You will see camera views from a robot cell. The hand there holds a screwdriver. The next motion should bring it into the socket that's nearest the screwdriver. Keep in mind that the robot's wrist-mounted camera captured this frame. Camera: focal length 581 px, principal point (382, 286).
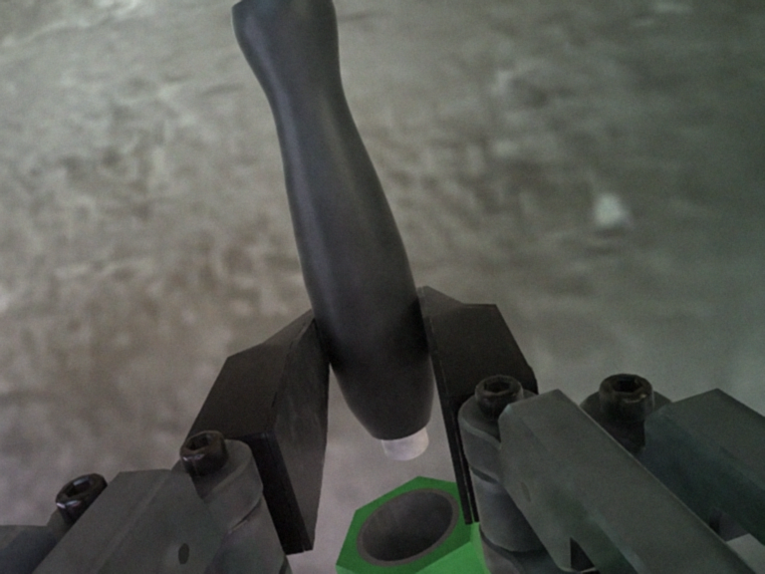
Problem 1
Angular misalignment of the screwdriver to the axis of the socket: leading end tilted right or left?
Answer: Left
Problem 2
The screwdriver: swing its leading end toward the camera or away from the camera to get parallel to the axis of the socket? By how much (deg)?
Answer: 7 degrees toward
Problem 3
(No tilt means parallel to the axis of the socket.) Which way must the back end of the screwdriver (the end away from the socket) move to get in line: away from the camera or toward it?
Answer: Away from the camera
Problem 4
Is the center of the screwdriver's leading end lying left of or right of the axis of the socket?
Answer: Right
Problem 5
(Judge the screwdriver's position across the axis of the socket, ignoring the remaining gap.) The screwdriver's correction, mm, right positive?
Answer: -7.0 mm
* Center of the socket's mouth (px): (407, 524)
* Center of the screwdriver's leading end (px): (407, 447)
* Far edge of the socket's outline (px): (397, 499)
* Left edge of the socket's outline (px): (362, 545)
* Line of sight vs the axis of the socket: 56 degrees
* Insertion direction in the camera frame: [0.37, 0.90, 0.22]
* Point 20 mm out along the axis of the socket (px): (375, 452)
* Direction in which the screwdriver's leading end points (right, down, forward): [0.25, 0.91, 0.32]
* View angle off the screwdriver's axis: 56 degrees
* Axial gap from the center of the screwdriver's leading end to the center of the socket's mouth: 17.9 mm
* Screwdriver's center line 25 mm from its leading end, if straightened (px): (366, 351)
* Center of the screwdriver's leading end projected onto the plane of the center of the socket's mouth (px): (434, 511)
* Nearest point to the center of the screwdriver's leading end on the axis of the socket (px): (379, 460)
